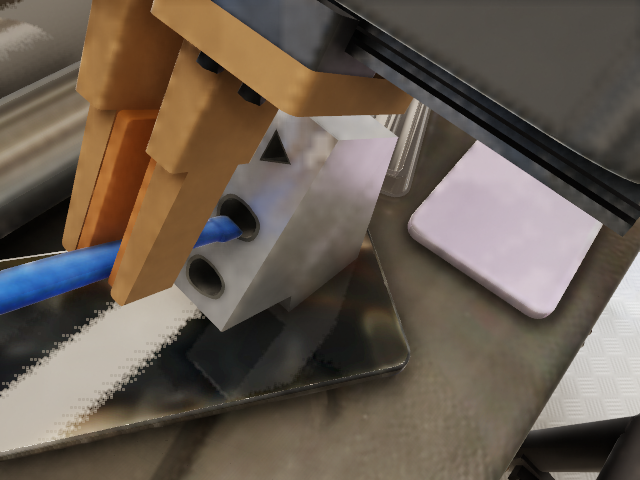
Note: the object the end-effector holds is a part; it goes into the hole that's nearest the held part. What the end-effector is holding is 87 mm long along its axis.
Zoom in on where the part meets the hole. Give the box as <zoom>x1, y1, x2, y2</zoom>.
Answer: <zoom>190, 180, 290, 280</zoom>
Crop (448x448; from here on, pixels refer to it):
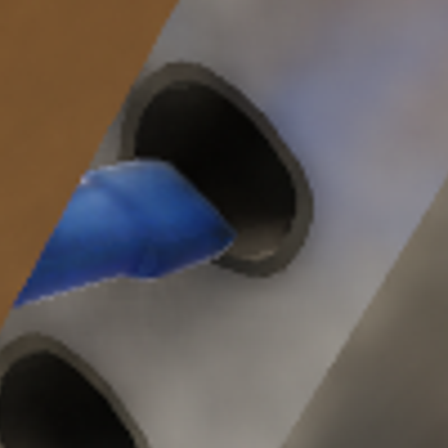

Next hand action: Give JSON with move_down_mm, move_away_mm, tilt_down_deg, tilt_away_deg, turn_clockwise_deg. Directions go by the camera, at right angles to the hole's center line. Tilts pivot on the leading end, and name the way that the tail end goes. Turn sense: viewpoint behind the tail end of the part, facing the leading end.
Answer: {"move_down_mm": -1.4, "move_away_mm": -1.1, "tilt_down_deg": -1, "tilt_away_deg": -2, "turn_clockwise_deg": 0}
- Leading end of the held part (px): (202, 200)
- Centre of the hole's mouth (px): (213, 175)

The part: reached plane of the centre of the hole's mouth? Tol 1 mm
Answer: Yes
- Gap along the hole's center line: 0.4 mm
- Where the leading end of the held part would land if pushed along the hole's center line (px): (206, 199)
